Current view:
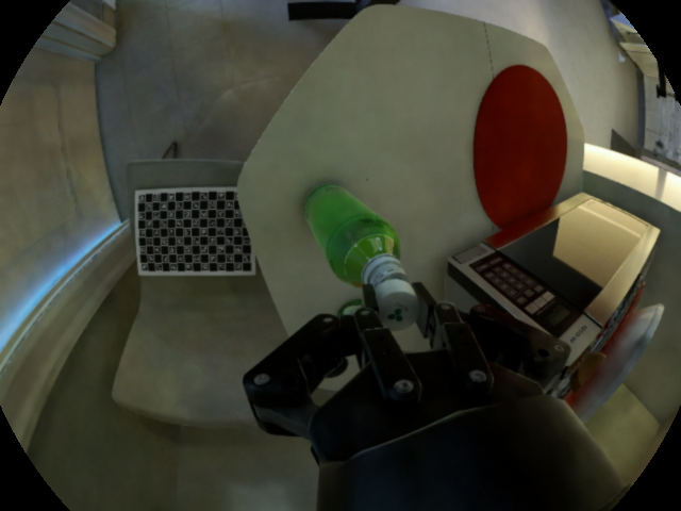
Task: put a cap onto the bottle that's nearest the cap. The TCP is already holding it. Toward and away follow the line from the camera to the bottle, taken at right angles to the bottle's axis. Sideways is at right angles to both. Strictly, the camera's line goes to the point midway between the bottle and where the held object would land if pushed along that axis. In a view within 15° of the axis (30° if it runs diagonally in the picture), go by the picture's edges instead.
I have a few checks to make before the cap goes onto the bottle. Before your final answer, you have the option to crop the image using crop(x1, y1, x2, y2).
crop(350, 230, 460, 340)
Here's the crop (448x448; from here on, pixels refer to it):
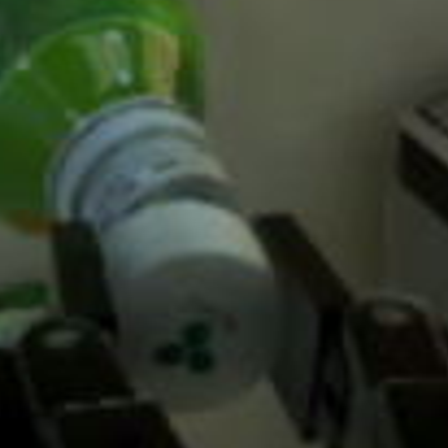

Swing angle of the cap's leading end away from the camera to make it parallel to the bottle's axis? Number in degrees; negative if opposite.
-16

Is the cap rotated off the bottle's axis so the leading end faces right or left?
Right

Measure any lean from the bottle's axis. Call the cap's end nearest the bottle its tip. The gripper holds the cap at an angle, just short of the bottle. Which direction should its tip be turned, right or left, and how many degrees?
Left, 9 degrees

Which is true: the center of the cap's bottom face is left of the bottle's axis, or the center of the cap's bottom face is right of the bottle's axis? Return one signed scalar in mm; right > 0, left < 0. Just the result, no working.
-5

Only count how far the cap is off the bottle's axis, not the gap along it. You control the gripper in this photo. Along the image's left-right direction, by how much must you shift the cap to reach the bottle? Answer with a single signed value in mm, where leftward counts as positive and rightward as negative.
-5 mm

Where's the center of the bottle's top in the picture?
[177, 236]

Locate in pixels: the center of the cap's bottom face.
[175, 281]

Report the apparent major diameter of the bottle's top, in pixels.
146 px

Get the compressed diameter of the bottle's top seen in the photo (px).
104 px

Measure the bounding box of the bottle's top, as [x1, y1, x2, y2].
[111, 173, 241, 296]

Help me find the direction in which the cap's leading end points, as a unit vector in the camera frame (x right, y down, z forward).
[0.02, -0.34, 0.94]

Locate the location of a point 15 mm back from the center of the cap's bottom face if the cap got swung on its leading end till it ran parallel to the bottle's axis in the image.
[217, 337]

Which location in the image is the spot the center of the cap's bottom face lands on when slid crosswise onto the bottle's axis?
[202, 267]

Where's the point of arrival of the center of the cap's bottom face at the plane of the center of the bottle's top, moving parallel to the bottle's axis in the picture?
[151, 249]
